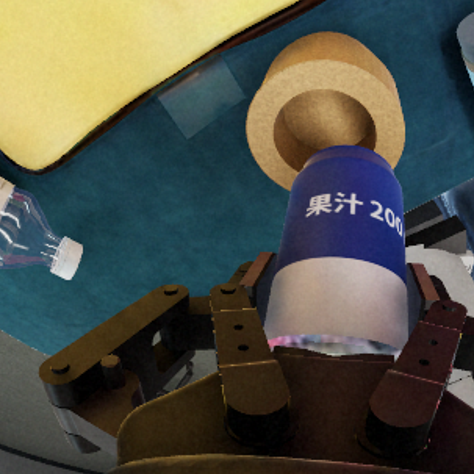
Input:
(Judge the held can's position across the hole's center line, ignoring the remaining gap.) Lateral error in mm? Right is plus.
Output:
15.0 mm
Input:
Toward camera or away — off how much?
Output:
14.1 mm away from the camera.
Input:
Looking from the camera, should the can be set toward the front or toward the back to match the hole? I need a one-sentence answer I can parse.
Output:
It should be set toward the front.
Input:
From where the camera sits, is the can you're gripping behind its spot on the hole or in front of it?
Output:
Behind
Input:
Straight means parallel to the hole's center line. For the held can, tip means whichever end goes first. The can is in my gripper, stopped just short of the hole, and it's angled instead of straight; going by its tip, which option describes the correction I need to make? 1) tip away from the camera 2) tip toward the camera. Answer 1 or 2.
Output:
1
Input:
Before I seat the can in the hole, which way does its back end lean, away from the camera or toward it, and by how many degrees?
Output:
Away from the camera, by 9 degrees.
